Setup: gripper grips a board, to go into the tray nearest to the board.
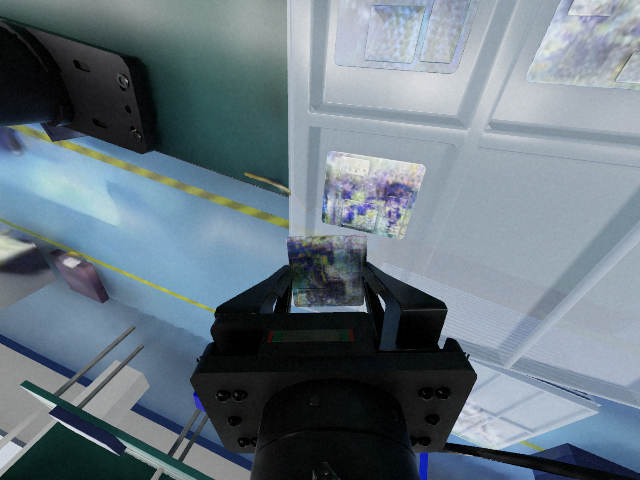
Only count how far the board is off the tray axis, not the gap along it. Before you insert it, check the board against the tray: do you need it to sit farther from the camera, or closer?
Closer
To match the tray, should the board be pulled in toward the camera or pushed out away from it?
Pulled in
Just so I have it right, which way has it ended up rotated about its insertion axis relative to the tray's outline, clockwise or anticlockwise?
Anticlockwise
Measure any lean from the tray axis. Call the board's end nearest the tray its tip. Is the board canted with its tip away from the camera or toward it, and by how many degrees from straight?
Tip away from the camera, 9°
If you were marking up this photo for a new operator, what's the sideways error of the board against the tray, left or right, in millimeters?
Left, 15.3 mm
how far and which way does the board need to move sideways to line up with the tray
15.3 mm right
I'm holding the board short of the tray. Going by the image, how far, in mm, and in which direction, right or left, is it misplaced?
15.3 mm, left
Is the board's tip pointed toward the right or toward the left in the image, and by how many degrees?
Toward the left, 15°
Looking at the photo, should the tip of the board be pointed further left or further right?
It should be pointed further right.
